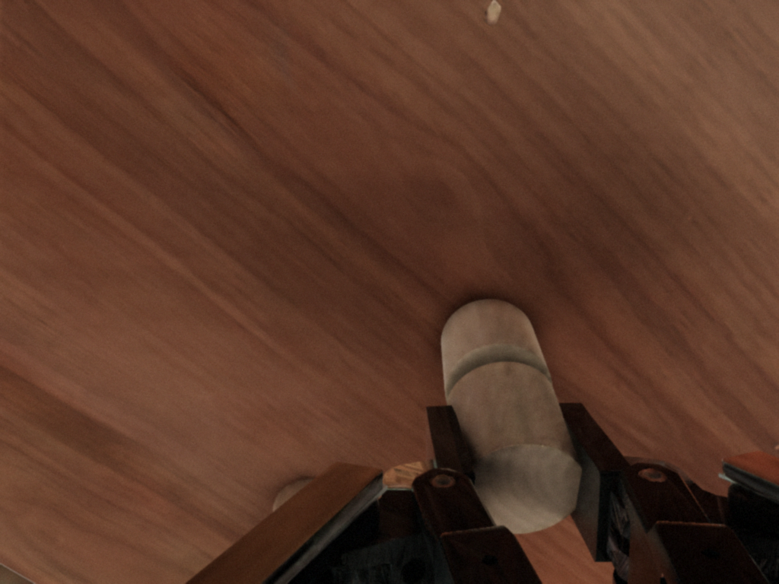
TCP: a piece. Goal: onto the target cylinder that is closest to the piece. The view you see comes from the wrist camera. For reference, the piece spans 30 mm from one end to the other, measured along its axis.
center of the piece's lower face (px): [500, 404]
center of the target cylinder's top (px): [498, 391]
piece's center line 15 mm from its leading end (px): [510, 444]
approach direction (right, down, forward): [0.04, -0.40, 0.91]
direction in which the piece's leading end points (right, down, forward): [-0.02, -0.49, 0.87]
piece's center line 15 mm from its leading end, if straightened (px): [508, 439]
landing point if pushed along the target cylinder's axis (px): [498, 396]
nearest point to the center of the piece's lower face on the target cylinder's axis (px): [500, 399]
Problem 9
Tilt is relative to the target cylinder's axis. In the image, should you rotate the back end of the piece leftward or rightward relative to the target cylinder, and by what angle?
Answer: Leftward, 1.6°
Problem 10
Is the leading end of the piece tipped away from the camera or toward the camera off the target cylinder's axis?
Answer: toward
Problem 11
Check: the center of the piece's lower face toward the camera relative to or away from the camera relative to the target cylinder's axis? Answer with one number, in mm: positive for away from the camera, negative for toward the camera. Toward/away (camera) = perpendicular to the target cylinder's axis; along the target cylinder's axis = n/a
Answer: 1.6
